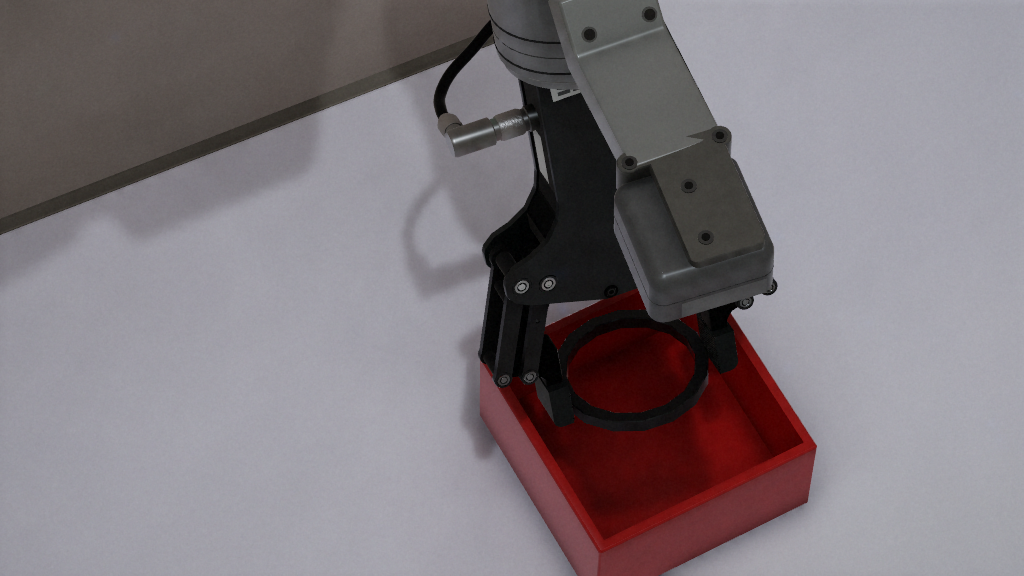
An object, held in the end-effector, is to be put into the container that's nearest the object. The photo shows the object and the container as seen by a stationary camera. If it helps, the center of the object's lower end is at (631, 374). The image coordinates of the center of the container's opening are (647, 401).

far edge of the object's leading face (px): (638, 318)
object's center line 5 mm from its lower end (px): (630, 365)
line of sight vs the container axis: 28°
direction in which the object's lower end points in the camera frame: [0.09, 0.70, 0.71]
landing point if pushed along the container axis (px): (629, 400)
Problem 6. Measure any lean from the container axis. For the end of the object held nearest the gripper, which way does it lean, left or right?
left
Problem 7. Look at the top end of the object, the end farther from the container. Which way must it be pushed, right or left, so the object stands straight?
Right
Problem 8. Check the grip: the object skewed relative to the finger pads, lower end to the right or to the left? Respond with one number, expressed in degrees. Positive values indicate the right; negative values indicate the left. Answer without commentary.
0
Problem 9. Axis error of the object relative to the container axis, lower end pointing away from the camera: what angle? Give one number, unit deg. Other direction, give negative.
-14
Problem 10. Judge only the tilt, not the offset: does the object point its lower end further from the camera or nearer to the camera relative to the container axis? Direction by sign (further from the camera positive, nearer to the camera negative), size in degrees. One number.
-14
